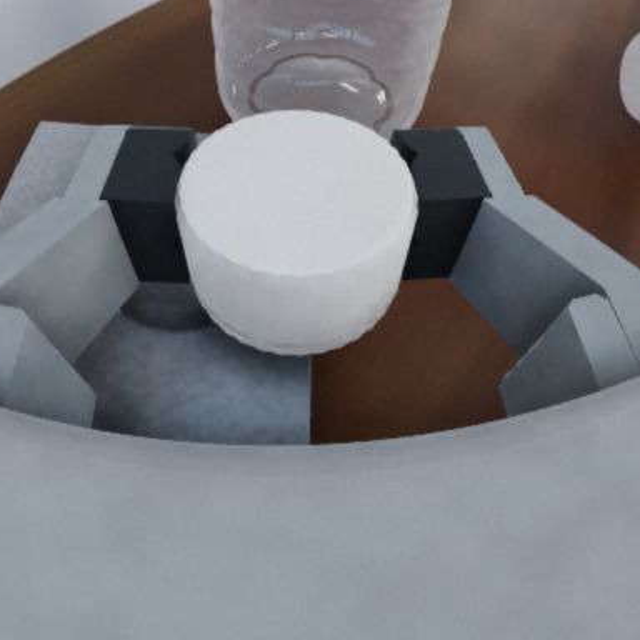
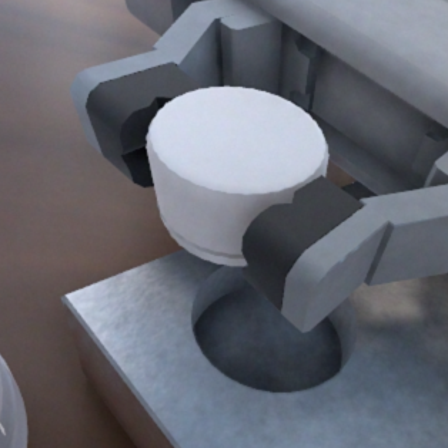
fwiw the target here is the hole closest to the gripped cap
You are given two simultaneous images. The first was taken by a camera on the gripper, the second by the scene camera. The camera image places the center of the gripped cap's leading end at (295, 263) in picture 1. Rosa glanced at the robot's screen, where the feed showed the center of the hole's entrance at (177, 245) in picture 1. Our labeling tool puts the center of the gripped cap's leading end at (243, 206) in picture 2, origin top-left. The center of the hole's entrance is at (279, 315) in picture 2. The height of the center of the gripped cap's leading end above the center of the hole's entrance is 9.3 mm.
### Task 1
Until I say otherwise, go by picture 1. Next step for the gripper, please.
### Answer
Tilt the gripped cap's top 2 degrees left and 10 degrees towards the camera, pivoting on its lower end. Shift the gripped cap 18.2 mm left and 12.5 mm away from the camera. Then push it straight in.
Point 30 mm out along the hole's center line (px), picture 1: (135, 132)
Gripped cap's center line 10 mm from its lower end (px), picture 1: (296, 220)
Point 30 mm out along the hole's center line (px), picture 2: (318, 197)
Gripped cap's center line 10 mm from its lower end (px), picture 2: (243, 169)
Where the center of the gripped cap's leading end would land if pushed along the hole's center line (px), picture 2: (238, 238)
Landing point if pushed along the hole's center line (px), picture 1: (294, 286)

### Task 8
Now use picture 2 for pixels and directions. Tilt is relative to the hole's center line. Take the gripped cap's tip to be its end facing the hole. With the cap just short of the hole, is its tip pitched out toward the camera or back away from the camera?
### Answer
Back away from the camera

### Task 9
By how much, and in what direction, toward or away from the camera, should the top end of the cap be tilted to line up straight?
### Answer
8° away from the camera
